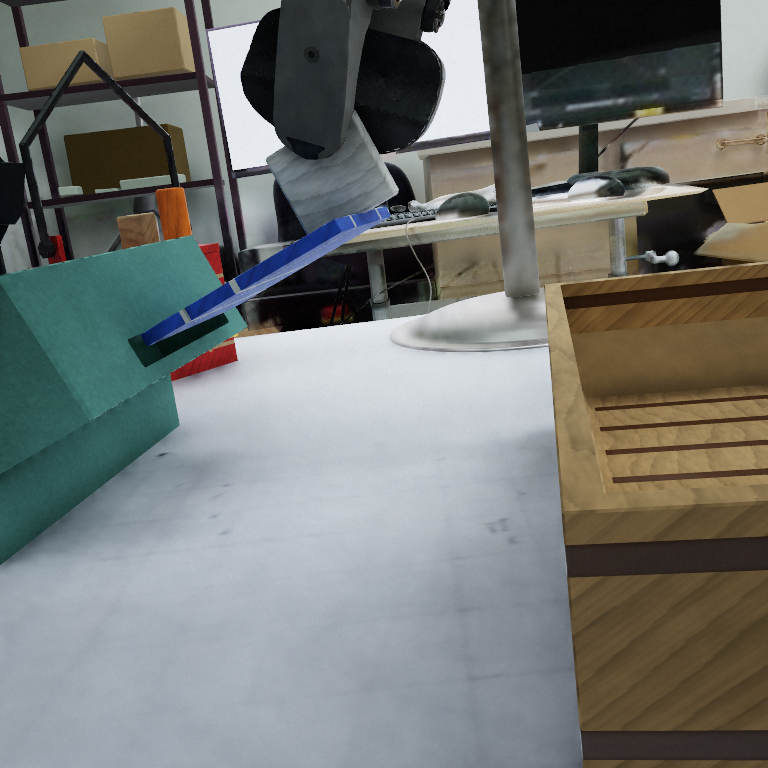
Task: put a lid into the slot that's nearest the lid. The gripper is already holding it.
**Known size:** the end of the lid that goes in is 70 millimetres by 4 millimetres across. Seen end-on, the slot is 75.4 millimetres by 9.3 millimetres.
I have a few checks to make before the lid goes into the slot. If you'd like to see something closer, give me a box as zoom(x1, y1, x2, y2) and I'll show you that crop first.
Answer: zoom(30, 90, 490, 550)
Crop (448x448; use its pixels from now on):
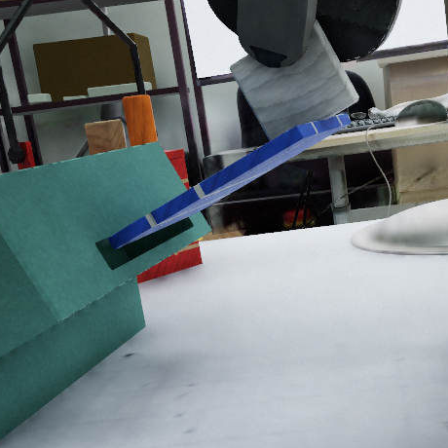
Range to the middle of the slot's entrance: 28.7 cm
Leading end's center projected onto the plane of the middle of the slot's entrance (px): [147, 229]
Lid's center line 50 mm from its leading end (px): [280, 151]
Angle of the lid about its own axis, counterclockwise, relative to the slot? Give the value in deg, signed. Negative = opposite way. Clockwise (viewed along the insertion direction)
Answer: -1
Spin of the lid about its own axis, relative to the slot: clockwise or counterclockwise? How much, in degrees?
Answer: Clockwise, 1 degree
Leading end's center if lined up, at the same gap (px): [159, 228]
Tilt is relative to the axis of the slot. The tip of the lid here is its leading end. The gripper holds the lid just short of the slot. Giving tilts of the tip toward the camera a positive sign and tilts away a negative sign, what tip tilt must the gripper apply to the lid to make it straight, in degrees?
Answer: +3°
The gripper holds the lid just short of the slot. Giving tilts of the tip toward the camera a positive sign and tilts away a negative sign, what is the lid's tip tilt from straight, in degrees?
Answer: -3°
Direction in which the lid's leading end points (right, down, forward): [-0.85, 0.44, 0.29]
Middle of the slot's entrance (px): [150, 233]
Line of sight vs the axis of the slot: 66 degrees
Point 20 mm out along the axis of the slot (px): [199, 204]
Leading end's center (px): [155, 224]
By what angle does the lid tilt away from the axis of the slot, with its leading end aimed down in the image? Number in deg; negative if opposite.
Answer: -1
